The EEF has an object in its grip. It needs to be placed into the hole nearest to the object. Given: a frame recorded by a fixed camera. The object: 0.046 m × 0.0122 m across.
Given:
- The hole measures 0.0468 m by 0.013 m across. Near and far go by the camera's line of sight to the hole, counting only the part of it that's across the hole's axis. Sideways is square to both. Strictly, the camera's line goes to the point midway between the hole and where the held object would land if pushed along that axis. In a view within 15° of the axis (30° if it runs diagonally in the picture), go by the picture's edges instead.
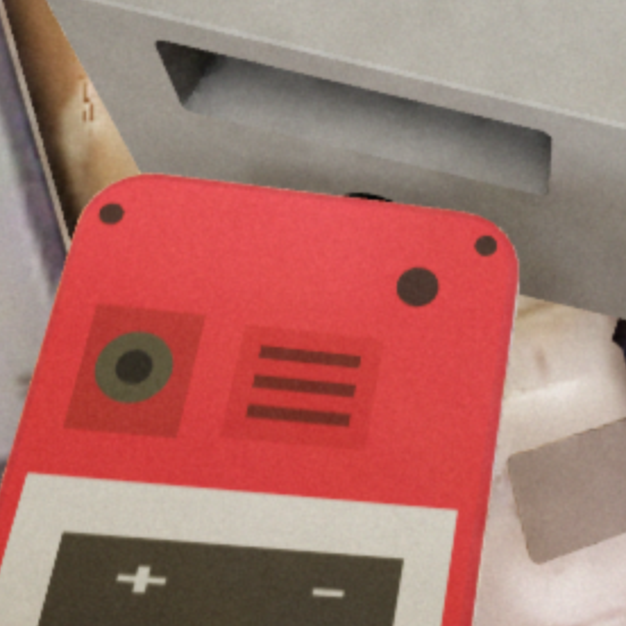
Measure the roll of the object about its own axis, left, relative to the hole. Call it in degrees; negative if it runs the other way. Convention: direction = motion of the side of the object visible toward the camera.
-3.1
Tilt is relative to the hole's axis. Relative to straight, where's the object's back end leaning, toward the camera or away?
It's leaning away from the camera.
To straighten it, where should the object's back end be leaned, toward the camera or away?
It should be leaned toward the camera.
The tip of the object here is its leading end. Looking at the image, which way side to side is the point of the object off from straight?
Left
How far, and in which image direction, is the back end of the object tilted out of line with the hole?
12.7° to the right
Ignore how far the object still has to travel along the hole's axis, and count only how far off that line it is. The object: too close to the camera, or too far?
Too far
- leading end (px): [324, 207]
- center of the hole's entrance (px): [360, 121]
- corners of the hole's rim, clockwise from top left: [151, 37], [552, 133], [548, 197], [183, 110]
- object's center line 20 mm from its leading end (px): [289, 380]
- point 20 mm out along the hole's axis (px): [293, 259]
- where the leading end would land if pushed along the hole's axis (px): [361, 130]
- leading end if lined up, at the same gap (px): [322, 199]
